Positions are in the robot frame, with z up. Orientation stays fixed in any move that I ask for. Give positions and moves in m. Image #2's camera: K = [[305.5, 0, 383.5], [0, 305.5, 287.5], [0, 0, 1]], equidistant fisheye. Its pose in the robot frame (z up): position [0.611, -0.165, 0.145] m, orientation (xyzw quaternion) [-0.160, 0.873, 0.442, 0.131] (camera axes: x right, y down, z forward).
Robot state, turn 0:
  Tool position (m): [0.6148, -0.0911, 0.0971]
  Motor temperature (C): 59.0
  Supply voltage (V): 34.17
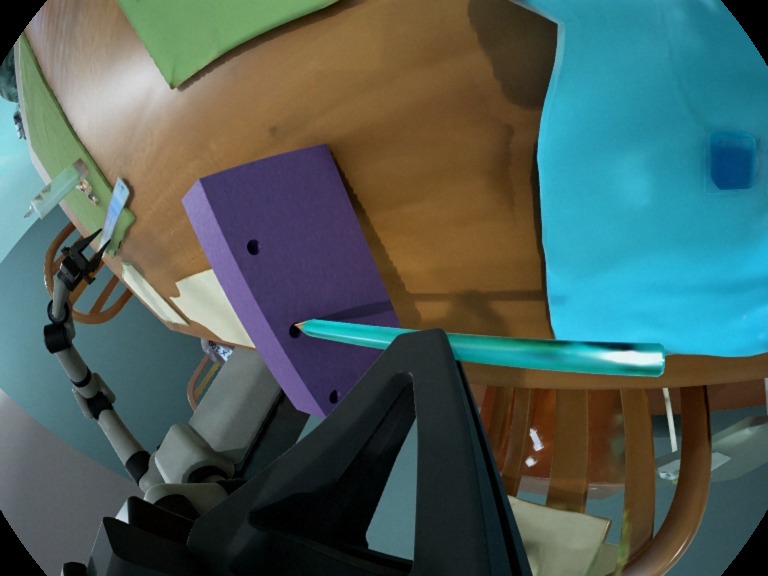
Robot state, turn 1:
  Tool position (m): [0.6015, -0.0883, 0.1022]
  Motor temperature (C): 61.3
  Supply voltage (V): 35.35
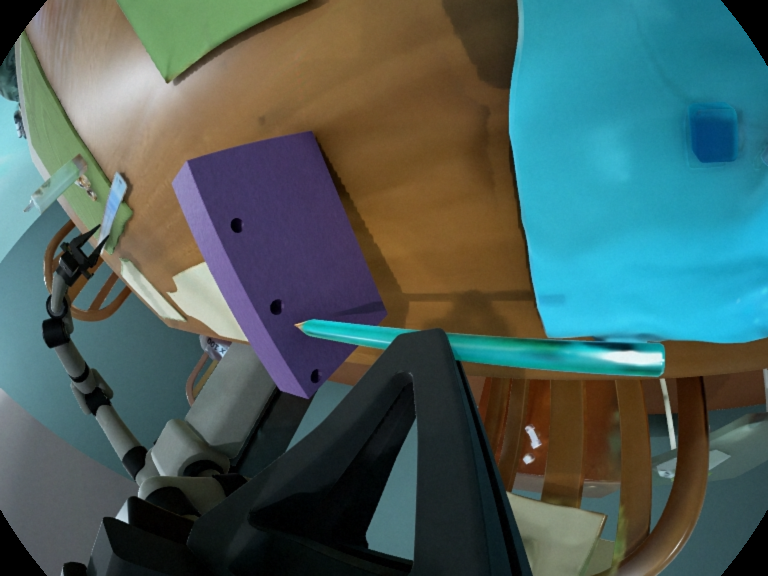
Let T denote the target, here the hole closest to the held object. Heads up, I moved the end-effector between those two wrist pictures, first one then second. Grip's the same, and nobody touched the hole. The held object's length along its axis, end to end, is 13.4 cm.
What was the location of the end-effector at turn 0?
[0.6148, -0.0911, 0.0971]
